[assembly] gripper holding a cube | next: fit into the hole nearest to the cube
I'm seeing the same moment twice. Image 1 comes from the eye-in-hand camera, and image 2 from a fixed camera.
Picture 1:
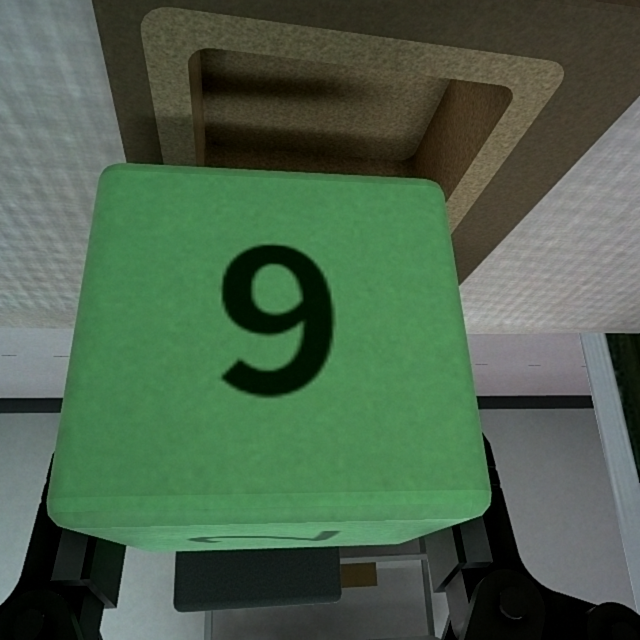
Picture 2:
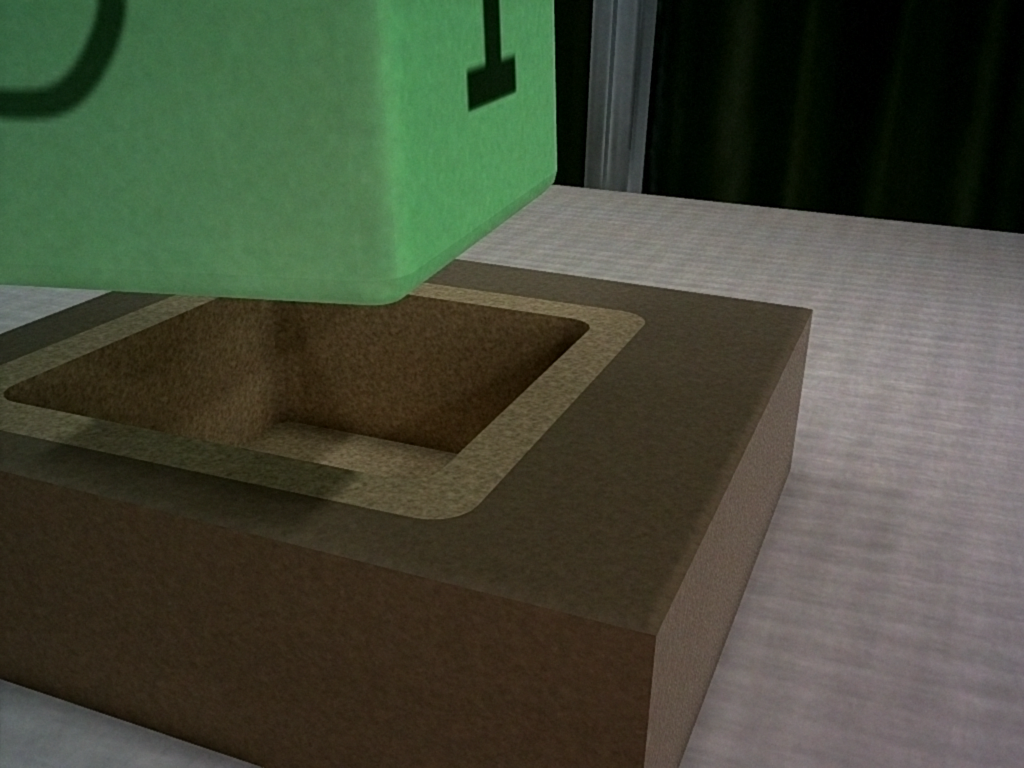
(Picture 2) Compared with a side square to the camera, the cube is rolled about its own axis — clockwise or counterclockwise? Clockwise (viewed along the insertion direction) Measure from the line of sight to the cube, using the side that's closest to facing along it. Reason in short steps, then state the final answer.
Across its leading end, its midline runs from [87, 222] to [489, 241]
Square to the camera, that would run from [36, 251] to [496, 212]
So it's rolled about 31° clockwise
So: Clockwise
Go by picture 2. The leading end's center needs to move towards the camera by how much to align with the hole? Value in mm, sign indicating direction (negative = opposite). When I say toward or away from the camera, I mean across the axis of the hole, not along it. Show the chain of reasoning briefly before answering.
Picture 2: leading end at [275, 231], hole at [325, 355]
Picture 1: leading end at [276, 252], hole at [333, 169]
Let g be the gap along the axis, d the offset away from picture 2's camera, and s the offset to the right in picture 2
s ≈ -7.2 mm
In picture 2 it looks 19.3 mm out along the axis: 0.94 g + 0.35 d + 0.01 s = 19.3
In picture 1 it looks -16.6 mm across the axis (right is positive): 0.94 d + 0.33 s = -16.6
Solving: g = 26.2 mm, d = -15.1 mm
So: -15.1
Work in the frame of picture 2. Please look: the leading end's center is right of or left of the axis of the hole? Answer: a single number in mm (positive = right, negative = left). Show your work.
Leading end at [275, 231], hole at [325, 355]
Gap along the axis ≈ 26.4 mm
Pushed straight in, it lands at [284, 389]
Its miss has a component of 42.9 px left
Scale that way ≈ 5.96 px/mm
Offset = 42.9 / 5.96 = 7.2 mm
So: -7.2
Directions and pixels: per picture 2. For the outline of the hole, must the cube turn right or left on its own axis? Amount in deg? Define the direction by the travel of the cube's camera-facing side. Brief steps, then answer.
Across its leading end, its midline runs from [87, 222] to [489, 241]
Matched to the hole, that would run from [97, 219] to [482, 246]
So it's rolled about 4° right
So: 4° left
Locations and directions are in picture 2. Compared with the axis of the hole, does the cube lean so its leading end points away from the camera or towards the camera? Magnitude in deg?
1° towards
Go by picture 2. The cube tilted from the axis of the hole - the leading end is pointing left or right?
Right
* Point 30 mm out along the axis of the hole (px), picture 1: [339, 263]
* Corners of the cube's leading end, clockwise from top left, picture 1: [102, 157], [449, 170], [384, 311], [156, 309]
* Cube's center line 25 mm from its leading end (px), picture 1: [276, 339]
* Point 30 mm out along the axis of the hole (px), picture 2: [319, 187]
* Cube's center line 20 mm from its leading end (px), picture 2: [260, 98]
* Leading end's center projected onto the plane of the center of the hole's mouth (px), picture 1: [274, 169]
